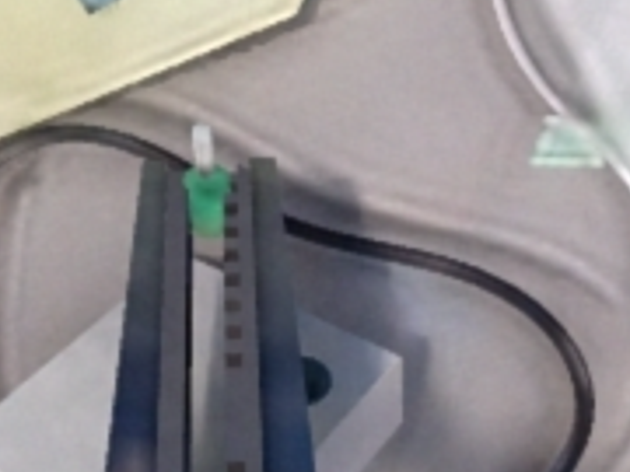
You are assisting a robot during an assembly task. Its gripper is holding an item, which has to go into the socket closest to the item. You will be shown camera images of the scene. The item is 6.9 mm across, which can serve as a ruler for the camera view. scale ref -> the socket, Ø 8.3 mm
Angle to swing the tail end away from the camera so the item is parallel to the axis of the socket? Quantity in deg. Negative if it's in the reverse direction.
-1
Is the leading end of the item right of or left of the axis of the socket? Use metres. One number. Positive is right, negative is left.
-0.0097
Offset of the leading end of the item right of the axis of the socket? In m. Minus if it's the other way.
-0.0097
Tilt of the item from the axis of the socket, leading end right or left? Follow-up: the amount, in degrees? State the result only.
1 deg left
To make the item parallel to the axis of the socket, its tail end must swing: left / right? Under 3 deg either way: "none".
none
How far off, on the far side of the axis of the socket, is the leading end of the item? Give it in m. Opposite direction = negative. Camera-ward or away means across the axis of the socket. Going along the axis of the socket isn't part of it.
0.0062
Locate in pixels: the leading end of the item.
(211, 226)
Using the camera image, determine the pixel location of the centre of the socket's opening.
(297, 381)
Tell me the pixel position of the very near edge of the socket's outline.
(300, 402)
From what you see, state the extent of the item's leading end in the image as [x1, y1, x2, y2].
[187, 211, 236, 241]
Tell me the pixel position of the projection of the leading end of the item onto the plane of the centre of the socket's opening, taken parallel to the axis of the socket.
(230, 357)
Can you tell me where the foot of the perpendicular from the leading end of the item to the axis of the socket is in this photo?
(284, 246)
